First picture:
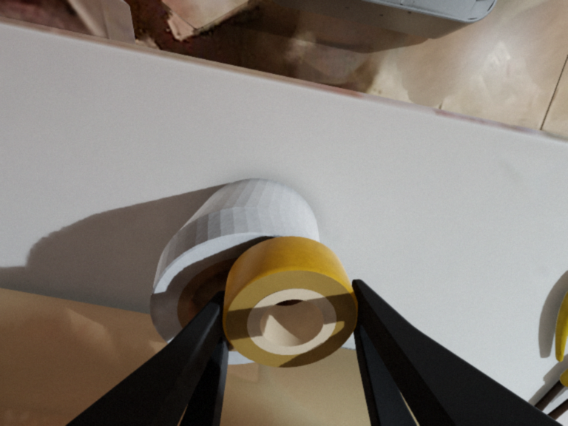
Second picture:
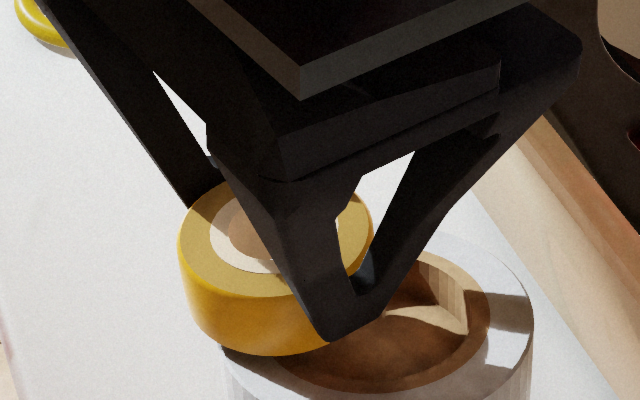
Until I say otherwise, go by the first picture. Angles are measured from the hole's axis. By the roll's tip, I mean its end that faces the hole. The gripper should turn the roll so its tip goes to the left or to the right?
So the tip goes to the left.

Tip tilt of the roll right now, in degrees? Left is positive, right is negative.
-5.0°

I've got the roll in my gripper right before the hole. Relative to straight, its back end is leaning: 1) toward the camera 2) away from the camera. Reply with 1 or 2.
1

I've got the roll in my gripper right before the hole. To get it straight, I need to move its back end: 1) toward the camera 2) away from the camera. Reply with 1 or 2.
2

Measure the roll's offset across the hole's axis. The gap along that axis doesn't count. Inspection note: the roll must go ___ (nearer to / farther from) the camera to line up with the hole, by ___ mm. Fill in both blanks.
Farther from, 13.2 mm

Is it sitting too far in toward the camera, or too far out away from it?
Too far in toward the camera

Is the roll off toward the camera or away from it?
toward

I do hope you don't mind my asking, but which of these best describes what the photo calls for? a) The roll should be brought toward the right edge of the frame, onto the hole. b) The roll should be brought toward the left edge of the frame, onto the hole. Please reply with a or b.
b

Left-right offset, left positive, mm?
-16.3 mm
